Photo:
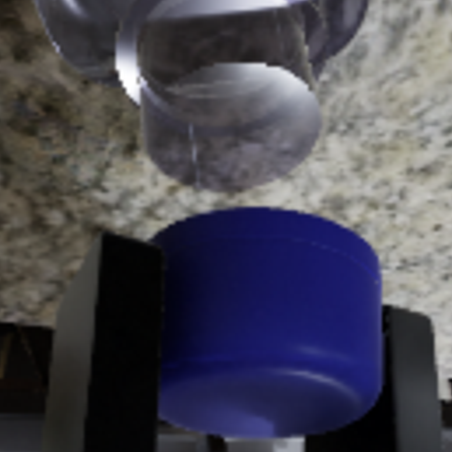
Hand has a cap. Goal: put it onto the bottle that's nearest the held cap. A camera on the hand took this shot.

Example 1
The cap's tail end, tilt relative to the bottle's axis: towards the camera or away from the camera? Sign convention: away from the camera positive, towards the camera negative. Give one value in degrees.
3.6

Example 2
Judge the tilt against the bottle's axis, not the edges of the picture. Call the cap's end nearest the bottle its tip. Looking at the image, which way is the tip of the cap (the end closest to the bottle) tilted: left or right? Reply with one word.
right

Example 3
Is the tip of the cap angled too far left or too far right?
Too far right

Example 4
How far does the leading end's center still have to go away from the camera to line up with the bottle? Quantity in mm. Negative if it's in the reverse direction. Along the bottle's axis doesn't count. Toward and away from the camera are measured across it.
0.0
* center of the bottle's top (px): [233, 133]
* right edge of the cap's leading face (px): [380, 271]
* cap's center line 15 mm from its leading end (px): [256, 382]
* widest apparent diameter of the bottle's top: 180 px
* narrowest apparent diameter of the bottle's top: 128 px
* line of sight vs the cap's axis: 61.1°
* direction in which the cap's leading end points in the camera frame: [0.02, -0.92, 0.39]
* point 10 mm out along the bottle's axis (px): [241, 188]
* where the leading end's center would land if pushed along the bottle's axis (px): [237, 132]
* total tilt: 9.6°
